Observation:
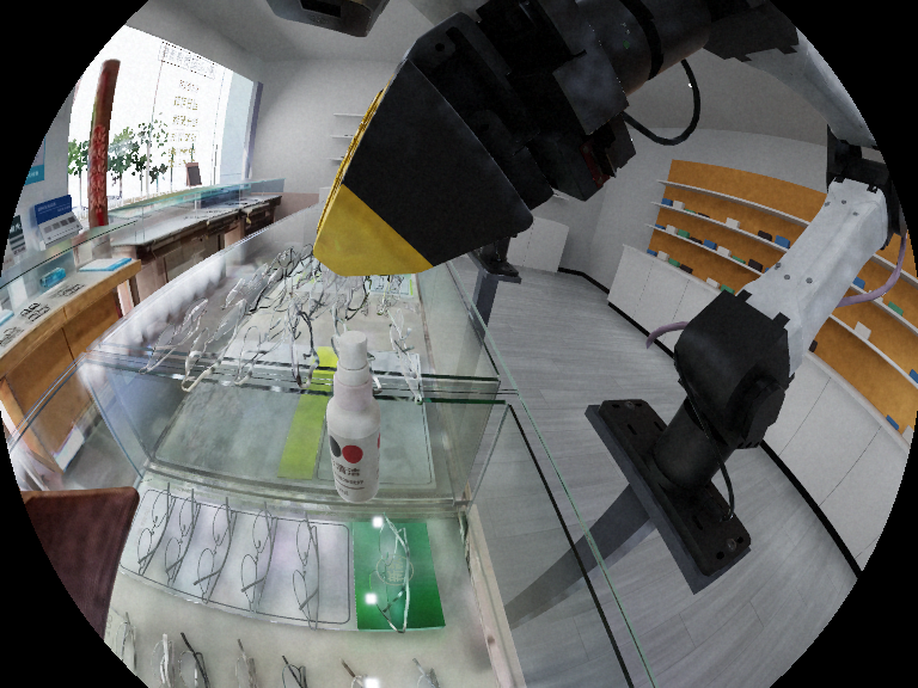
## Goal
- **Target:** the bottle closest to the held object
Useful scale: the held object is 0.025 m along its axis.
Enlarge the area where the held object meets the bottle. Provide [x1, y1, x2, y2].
[260, 250, 380, 370]
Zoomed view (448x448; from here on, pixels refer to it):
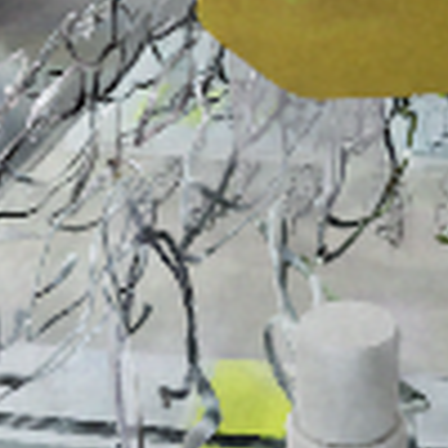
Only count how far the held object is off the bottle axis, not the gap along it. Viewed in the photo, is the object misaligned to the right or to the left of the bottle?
Left
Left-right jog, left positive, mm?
-5 mm
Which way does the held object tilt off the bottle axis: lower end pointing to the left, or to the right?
right
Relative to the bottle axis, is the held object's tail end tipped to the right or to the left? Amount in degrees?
left, 5°
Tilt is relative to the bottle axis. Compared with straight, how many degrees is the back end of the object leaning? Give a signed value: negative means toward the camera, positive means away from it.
-7°
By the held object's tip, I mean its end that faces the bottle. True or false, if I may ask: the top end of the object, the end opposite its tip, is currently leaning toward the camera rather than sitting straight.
True
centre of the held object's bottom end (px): [311, 179]
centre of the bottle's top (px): [348, 323]
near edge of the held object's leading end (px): [309, 218]
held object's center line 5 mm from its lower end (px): [308, 139]
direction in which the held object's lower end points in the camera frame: [-0.13, 0.79, 0.60]
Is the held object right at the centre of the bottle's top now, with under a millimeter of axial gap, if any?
no
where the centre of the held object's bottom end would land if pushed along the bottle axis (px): [308, 322]
